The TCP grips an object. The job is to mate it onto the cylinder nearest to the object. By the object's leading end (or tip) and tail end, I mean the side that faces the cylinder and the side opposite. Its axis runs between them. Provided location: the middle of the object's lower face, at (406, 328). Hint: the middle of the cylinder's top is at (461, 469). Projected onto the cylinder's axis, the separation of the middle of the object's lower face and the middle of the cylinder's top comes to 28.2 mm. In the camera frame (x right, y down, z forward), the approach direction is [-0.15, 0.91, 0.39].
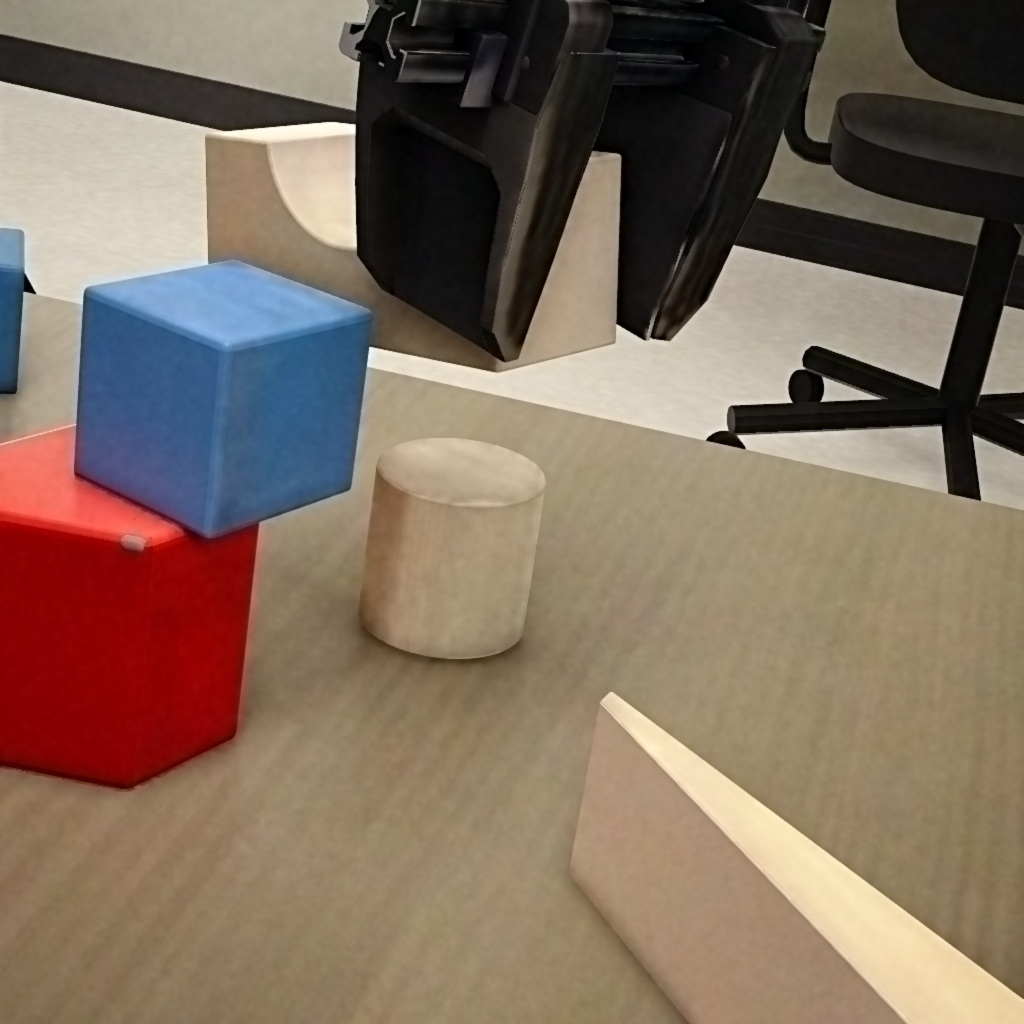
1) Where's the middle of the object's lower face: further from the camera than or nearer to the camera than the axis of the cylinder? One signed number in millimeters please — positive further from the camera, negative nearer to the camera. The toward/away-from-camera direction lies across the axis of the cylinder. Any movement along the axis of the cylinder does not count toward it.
-13.9
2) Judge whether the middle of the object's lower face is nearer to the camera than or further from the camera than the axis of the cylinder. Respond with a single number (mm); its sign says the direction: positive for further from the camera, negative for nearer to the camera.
-13.9
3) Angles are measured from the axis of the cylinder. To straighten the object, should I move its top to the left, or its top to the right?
Top to the right
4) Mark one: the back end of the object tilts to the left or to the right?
left
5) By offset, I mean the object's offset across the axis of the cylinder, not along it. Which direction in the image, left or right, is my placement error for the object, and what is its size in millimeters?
Left, 12.2 mm
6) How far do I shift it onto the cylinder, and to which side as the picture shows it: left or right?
12.2 mm to the right
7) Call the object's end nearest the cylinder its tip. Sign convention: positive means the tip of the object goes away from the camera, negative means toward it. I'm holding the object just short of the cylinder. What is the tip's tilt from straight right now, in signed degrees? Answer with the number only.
-6
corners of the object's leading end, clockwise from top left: (207, 314), (333, 291), (617, 343), (497, 373)
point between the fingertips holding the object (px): (527, 316)
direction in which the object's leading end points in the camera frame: [-0.02, 0.95, 0.30]
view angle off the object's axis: 78°
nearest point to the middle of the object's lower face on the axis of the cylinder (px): (485, 313)
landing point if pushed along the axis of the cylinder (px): (385, 490)
